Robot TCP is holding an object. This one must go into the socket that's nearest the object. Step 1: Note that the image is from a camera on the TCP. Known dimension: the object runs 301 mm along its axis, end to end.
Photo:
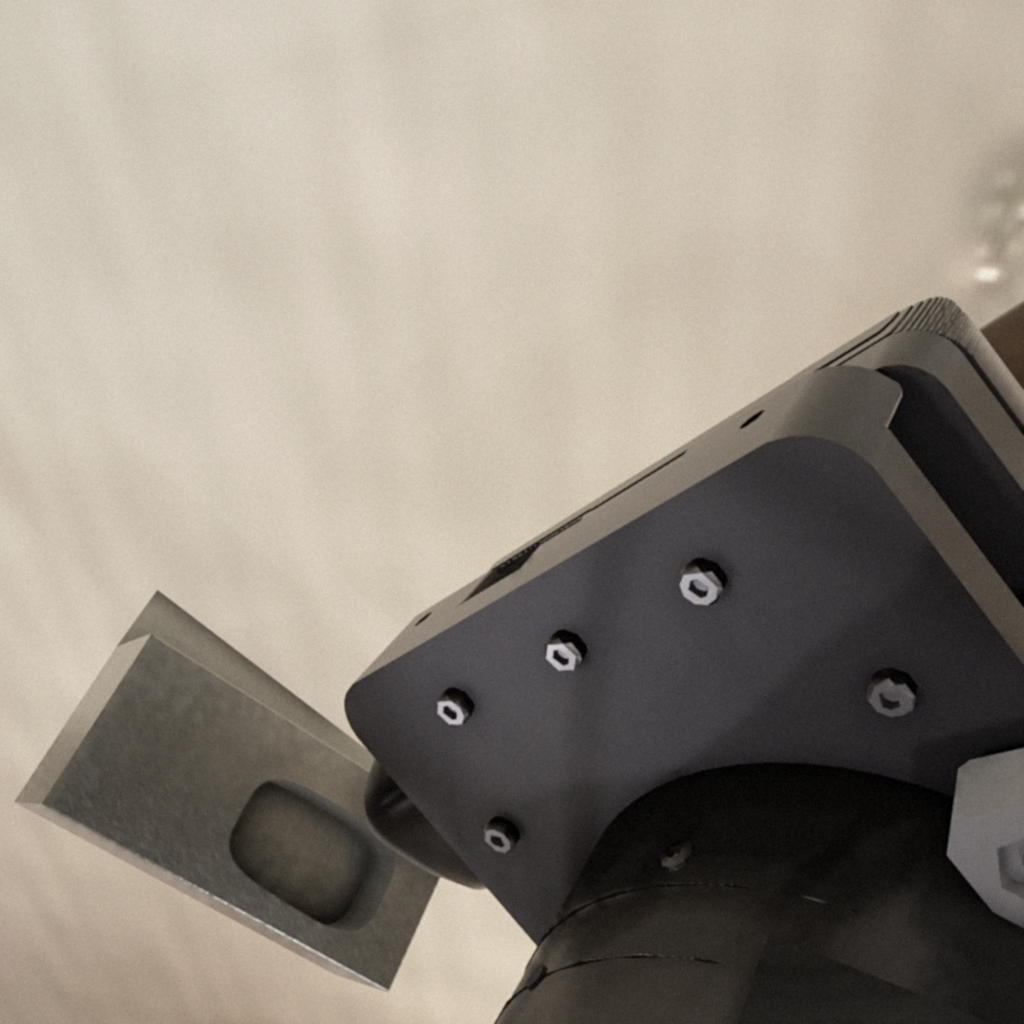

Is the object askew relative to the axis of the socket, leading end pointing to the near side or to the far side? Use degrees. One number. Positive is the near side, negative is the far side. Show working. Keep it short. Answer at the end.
Leading end at [411, 831]
10 mm back along its center line: [437, 817]
If it were straight, that would be at [432, 833]
The difference has a component of 5.3 px to the far side
At about 3.84 px/mm, that's 5.3 / 3.84 = 1.4 mm
Its rear end leans asin(1.4 / 10) = 8° that way, so its leading end points to the near side
Answer: 8
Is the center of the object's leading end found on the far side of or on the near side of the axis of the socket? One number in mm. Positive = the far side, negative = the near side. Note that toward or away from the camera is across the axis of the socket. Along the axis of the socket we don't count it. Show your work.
Leading end at [411, 831], socket at [315, 854]
Gap along the axis ≈ 13.7 mm
Pushed straight in, it lands at [384, 829]
Its miss has a component of 65.3 px to the far side
Scale that way ≈ 3.82 px/mm
Offset = 65.3 / 3.82 = 17.1 mm
Answer: 17.1
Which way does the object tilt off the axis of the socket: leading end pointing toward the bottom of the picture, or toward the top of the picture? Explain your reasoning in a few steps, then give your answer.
Leading end at [411, 831]
10 mm back along its center line: [437, 817]
If it were straight, that would be at [432, 833]
The difference has a component of 16.8 px toward the top of the picture
At about 4.6 px/mm, that's 16.8 / 4.6 = 3.7 mm
Its rear end leans asin(3.7 / 10) = 22° that way, so its leading end points toward the bottom of the picture
Answer: down
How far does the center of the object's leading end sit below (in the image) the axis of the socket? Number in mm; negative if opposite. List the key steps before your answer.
Leading end at [411, 831], socket at [315, 854]
Gap along the axis ≈ 13.7 mm
Pushed straight in, it lands at [384, 829]
Its miss has a component of 31.1 px toward the top of the picture
Scale that way ≈ 4.41 px/mm
Offset = 31.1 / 4.41 = 7.1 mm
Answer: -7.1
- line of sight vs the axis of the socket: 24°
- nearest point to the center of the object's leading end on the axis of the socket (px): [340, 857]
